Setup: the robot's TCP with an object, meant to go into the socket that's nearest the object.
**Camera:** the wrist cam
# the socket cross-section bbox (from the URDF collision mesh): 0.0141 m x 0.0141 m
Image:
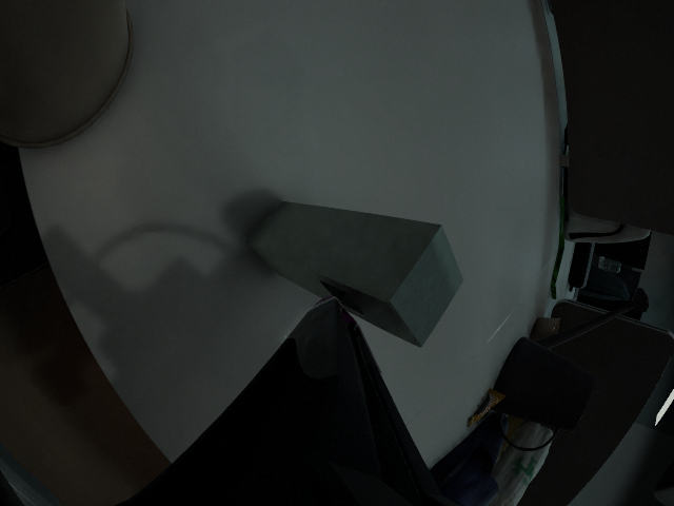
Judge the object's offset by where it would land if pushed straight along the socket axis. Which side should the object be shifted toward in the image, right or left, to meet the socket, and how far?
Left, 3.1 mm
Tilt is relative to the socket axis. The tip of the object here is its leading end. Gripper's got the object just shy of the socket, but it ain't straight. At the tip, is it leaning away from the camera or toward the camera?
Toward
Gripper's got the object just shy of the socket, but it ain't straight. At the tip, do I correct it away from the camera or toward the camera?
Away
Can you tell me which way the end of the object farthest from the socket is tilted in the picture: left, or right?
Left
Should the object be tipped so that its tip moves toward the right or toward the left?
Its tip should move toward the left.
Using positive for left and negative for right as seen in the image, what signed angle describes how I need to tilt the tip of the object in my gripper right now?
9.4°
